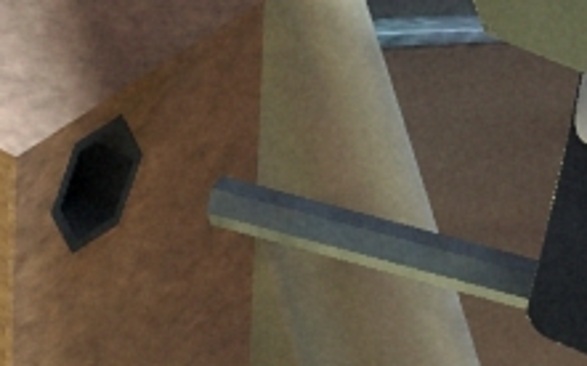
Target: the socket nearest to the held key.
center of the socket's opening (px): (97, 184)
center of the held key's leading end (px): (216, 199)
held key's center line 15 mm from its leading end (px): (373, 242)
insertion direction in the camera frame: [-0.77, -0.39, 0.51]
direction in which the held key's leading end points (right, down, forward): [-0.90, -0.25, 0.35]
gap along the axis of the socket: 13.3 mm
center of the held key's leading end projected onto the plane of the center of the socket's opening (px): (100, 142)
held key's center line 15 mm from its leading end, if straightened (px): (350, 265)
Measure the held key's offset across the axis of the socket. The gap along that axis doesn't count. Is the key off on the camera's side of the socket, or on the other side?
the camera's side
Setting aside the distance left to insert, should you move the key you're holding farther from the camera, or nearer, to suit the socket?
Farther
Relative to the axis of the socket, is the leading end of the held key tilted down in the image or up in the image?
down
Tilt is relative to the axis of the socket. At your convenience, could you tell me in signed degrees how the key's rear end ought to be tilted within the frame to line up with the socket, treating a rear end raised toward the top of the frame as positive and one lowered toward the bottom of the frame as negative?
-10.3°
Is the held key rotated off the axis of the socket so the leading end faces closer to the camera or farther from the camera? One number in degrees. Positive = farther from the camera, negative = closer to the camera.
-9.8
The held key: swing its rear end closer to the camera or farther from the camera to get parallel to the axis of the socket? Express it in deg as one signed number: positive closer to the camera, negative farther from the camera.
+9.8
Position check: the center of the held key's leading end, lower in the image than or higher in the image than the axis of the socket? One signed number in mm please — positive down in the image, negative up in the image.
-3.4
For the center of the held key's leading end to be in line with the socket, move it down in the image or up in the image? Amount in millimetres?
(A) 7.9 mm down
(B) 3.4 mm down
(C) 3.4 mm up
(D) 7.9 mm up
B
